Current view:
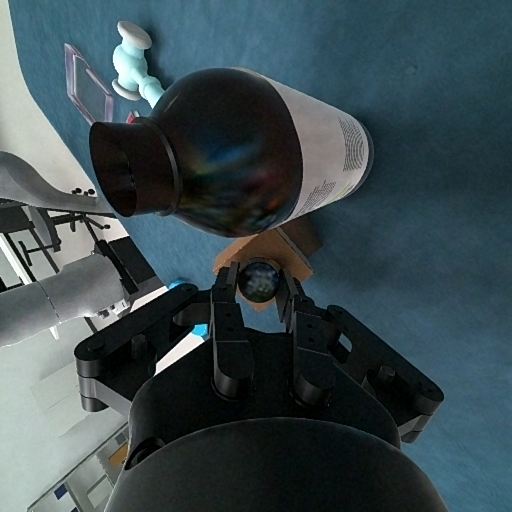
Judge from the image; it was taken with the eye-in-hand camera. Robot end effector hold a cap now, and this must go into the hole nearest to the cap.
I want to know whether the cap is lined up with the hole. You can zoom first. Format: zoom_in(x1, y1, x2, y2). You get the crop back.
zoom_in(210, 220, 310, 320)
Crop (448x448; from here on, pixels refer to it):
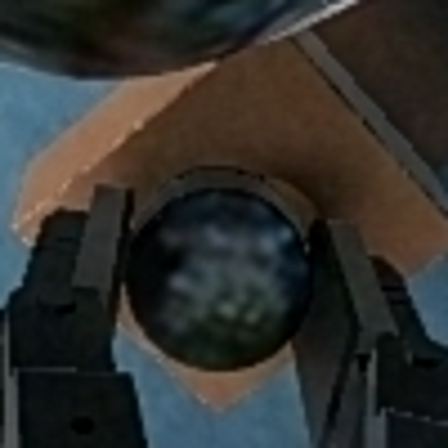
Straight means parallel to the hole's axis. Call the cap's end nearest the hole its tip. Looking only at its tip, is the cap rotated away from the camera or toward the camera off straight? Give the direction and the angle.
Away from the camera, 15°
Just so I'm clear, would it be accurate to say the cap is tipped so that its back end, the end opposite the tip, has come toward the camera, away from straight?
Yes
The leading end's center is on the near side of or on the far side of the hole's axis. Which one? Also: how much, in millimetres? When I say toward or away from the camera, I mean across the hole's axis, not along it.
Near side, 5.6 mm
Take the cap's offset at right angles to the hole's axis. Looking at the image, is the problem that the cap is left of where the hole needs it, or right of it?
It's left of it.
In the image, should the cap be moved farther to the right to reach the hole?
Yes
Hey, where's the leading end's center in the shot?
(215, 251)
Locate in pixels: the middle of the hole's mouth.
(236, 259)
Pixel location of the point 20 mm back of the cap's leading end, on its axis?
(219, 288)
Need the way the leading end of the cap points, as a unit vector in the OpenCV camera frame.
[-0.03, -0.19, 0.98]
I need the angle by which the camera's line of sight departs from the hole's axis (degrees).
32°
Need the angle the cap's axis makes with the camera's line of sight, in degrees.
16°
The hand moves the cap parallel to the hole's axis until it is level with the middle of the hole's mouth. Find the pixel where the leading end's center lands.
(213, 235)
